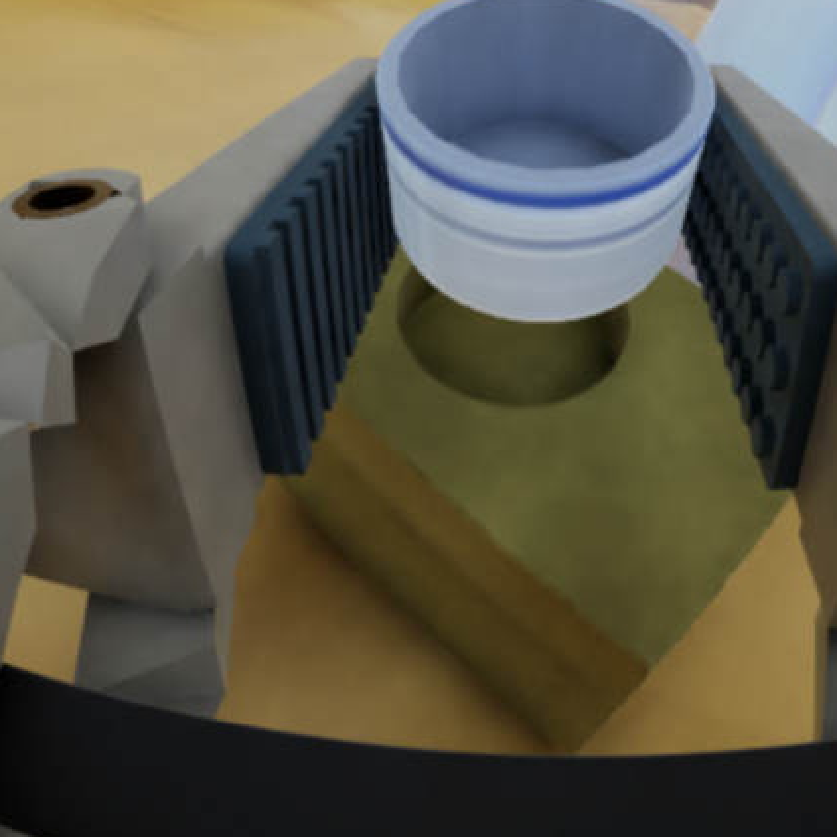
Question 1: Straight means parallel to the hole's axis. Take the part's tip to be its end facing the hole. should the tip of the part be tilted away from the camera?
no

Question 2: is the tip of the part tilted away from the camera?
yes

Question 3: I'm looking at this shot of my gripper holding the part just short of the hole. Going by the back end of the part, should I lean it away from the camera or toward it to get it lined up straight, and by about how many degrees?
Away from the camera, 4°

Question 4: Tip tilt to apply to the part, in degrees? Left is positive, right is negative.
+3°

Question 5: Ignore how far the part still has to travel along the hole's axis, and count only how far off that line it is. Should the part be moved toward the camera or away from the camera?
away from the camera

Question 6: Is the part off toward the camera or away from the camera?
toward the camera

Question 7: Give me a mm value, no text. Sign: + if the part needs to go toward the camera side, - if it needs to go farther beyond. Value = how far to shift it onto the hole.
-14.9
